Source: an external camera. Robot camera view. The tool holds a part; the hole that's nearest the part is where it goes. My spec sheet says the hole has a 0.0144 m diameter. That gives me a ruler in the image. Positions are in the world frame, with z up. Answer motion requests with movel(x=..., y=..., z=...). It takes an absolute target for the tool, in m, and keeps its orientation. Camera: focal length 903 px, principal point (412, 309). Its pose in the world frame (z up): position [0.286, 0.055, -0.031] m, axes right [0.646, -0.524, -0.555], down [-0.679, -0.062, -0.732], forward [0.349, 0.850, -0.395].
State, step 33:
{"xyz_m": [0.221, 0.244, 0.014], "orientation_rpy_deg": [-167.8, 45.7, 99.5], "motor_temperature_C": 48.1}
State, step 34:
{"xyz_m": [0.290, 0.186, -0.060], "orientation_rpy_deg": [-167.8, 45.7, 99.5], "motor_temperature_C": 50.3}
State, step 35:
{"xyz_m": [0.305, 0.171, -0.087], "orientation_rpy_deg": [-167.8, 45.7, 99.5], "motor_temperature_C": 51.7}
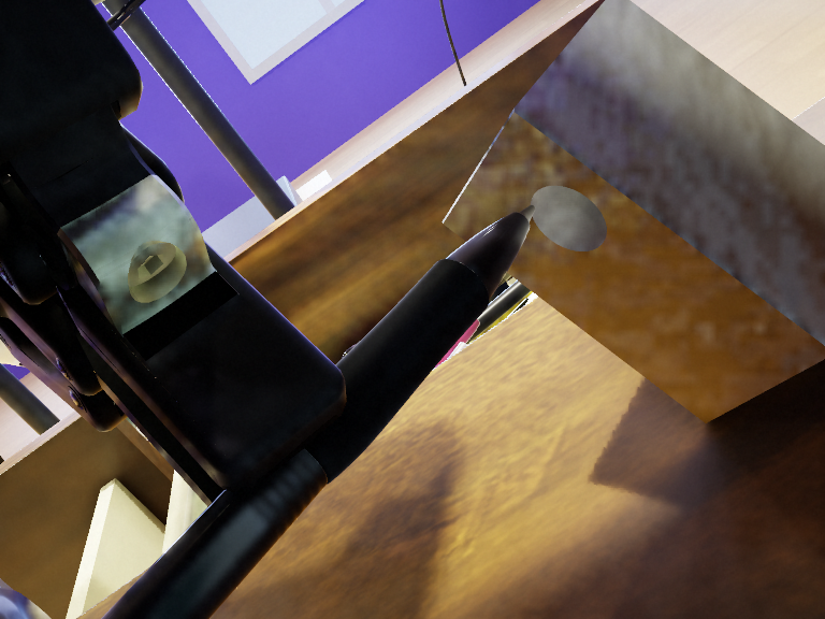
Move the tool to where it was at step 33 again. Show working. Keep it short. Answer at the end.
Now at [0.305, 0.171, -0.087]
Move by [-0.084, 0.073, 0.101]
x: 0.305 - 0.084 = 0.221
y: 0.171 + 0.073 = 0.244
z: -0.087 + 0.101 = 0.014
=> movel(x=0.221, y=0.244, z=0.014)
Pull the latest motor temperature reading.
51.7 C
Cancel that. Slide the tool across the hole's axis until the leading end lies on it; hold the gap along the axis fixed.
movel(x=0.306, y=0.166, z=-0.091)
